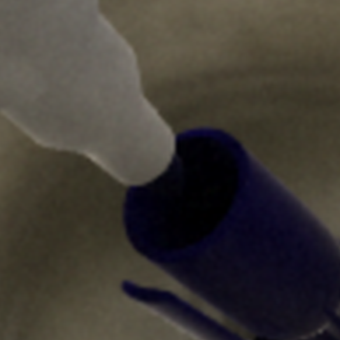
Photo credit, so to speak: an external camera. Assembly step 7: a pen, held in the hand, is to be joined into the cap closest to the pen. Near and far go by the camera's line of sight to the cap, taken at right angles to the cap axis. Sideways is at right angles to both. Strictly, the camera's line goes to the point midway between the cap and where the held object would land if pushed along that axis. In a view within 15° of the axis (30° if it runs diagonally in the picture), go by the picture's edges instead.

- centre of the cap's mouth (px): [183, 192]
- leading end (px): [179, 189]
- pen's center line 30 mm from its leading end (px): [15, 26]
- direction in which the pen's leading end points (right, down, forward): [0.45, 0.53, 0.72]
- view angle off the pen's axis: 42 degrees
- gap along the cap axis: 0.8 mm
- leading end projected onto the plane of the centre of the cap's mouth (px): [183, 192]
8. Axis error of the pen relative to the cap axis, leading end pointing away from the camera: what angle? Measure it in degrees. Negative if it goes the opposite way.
2
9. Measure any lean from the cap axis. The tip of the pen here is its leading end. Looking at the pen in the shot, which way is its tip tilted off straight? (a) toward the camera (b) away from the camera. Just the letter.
b
